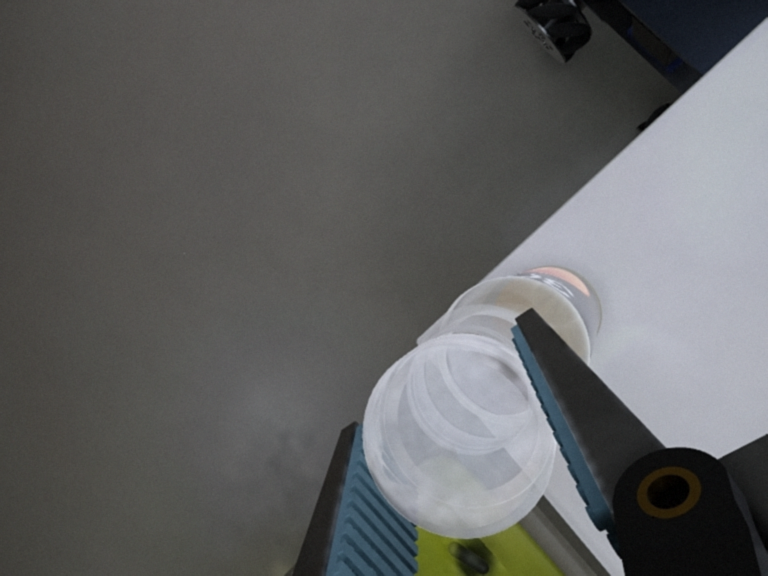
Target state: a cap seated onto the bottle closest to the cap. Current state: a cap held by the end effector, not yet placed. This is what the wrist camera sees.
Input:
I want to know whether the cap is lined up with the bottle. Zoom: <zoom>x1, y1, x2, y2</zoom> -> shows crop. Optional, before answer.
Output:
<zoom>320, 306, 590, 576</zoom>
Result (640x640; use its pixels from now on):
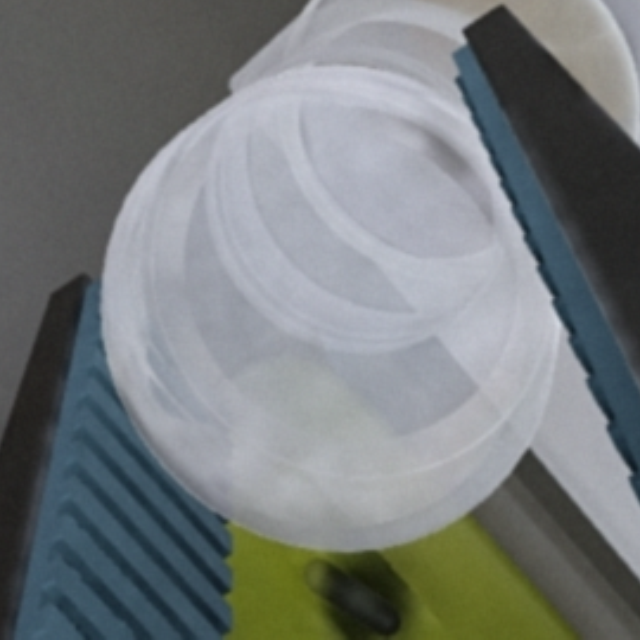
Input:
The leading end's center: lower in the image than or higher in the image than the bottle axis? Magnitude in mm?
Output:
lower, 4.5 mm
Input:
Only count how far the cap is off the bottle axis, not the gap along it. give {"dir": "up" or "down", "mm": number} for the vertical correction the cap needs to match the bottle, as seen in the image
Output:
{"dir": "up", "mm": 4.5}
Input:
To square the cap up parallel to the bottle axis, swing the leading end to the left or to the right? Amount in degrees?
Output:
right, 8.3°
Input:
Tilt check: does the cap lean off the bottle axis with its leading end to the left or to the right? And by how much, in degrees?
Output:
left, 8.3°
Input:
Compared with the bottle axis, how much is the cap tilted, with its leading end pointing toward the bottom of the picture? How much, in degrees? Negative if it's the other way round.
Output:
6.8
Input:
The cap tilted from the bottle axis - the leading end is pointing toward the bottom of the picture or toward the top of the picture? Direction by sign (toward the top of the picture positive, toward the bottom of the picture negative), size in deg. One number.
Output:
-6.8
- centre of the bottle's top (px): [349, 200]
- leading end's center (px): [344, 271]
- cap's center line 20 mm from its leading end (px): [313, 321]
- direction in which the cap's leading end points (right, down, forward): [0.29, 0.04, 0.96]
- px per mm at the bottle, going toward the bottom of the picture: 8.9
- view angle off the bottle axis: 22.3°
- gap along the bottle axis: 10.0 mm
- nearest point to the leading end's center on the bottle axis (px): [322, 226]
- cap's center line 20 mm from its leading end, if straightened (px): [280, 343]
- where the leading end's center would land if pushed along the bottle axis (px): [369, 243]
